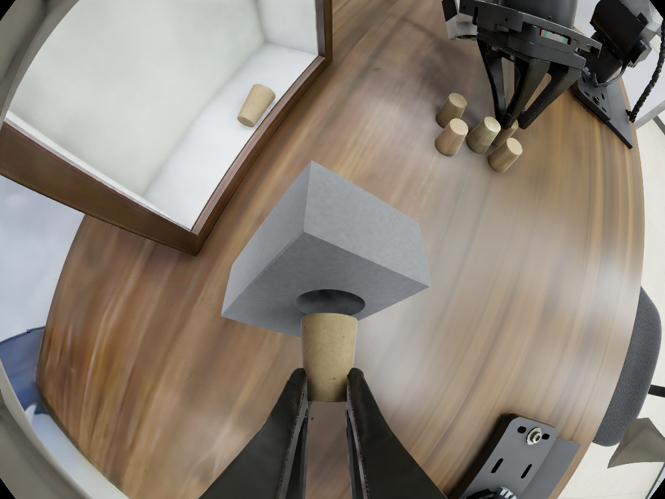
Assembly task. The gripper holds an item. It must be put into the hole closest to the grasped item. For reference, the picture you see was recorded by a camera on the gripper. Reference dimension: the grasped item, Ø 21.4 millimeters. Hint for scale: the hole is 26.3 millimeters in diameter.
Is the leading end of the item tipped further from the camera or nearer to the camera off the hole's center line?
nearer

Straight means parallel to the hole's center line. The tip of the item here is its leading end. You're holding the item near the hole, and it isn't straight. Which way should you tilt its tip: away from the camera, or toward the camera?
away

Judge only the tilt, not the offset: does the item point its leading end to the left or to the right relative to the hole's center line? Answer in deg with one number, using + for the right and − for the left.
0

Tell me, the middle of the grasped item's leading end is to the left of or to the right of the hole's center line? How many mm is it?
0.2 mm left

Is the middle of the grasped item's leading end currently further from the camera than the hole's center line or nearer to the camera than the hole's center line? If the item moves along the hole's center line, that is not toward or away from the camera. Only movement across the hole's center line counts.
further

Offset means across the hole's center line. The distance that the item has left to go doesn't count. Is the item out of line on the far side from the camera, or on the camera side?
On the far side from the camera, 3.1 mm.

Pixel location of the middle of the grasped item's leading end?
(329, 320)

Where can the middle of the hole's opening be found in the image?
(329, 305)

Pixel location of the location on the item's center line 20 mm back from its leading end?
(327, 373)

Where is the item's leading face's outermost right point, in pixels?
(357, 320)

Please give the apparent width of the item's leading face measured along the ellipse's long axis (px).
56

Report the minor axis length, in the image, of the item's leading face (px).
15

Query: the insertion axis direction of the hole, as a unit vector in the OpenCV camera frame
[0.02, -0.81, 0.58]

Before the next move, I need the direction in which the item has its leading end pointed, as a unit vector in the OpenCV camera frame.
[0.02, -0.87, 0.49]

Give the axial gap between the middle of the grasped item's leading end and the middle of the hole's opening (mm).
4.9

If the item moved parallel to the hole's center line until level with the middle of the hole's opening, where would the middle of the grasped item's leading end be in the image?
(329, 308)
